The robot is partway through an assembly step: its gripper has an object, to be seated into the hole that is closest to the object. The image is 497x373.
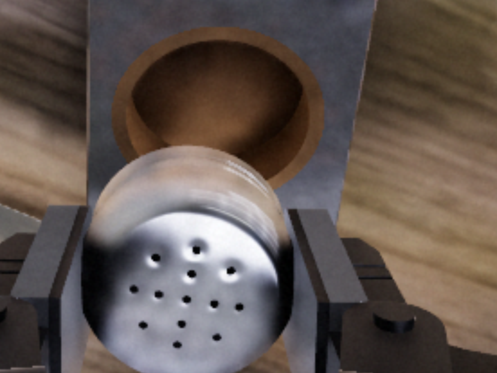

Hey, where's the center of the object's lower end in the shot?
(188, 237)

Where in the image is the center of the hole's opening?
(217, 120)

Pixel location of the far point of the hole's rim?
(218, 192)

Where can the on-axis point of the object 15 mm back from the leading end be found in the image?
(187, 281)

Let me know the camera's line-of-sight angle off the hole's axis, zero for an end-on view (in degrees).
34.2

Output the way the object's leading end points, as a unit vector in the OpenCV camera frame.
[0.02, -0.26, 0.97]

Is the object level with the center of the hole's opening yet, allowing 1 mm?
no

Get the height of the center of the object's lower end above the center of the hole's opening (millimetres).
27

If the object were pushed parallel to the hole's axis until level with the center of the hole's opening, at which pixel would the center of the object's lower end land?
(189, 144)

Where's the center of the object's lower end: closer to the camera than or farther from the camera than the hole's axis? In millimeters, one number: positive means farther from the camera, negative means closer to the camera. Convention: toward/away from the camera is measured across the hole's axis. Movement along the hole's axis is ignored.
+6

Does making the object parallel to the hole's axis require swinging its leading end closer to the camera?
yes

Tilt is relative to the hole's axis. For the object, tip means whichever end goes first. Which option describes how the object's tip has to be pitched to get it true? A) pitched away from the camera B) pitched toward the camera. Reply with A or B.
B
